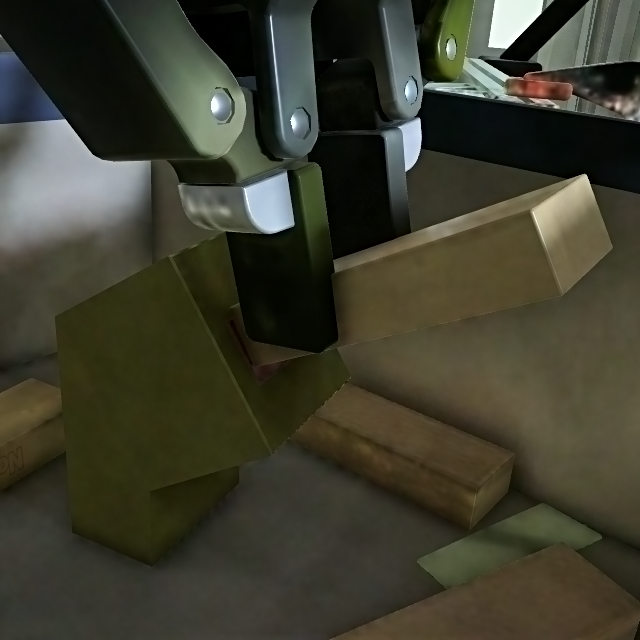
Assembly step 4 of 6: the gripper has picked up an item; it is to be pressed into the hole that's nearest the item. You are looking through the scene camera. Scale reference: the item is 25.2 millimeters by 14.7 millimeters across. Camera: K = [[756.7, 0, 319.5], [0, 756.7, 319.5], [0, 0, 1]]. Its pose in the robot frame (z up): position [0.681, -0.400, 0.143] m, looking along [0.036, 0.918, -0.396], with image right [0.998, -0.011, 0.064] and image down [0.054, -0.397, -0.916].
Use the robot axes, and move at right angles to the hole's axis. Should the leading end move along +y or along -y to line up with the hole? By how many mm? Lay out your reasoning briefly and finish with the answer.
Move toward the bottom of the picture ≈ 2.8 mm, along [0.43, -0.36, -0.83]
Move to the far side ≈ 0.4 mm, along [0.51, 0.85, -0.10]
y: 2.8 × -0.36 + 0.4 × 0.85 = -0.7 mm
Answer: 0.7 mm -y

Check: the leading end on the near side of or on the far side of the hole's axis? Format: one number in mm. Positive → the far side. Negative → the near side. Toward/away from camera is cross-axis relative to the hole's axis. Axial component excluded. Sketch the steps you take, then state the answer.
Leading end at x=276, y=317, hole at x=272, y=332
Gap along the axis ≈ 2.8 mm
Pushed straight in, it lands at x=267, y=321
Its miss has a component of 0.9 px to the near side
Scale that way ≈ 2.5 px/mm
Offset = 0.9 / 2.5 = 0.4 mm
Answer: -0.4

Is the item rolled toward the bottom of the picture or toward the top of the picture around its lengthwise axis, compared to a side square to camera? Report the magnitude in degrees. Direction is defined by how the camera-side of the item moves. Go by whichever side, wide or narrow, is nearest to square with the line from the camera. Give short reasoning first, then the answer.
Across its leading end, its midline runs from x=263, y=289 to x=288, y=346
Square to the camera, that would run from x=267, y=287 to x=284, y=347
So it's rolled about 10° toward the bottom of the picture
Answer: 10 degrees down

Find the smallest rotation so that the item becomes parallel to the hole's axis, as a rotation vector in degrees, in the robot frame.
[-7, 0, 9]

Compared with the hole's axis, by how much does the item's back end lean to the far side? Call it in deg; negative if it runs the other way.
-11

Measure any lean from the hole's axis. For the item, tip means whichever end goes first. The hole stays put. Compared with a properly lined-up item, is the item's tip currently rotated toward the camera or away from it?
The tip is rotated 11° away from the camera.

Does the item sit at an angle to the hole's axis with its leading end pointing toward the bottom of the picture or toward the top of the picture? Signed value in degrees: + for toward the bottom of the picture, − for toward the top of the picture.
-5

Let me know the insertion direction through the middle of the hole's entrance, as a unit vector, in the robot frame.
[-0.74, 0.38, -0.55]
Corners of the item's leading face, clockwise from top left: x=227, y=308, x=296, y=272, x=320, y=326, x=253, y=368
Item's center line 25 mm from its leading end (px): x=354, y=295
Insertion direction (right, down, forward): [-0.78, 0.31, 0.54]
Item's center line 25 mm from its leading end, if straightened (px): x=362, y=281
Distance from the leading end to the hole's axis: 2.8 mm
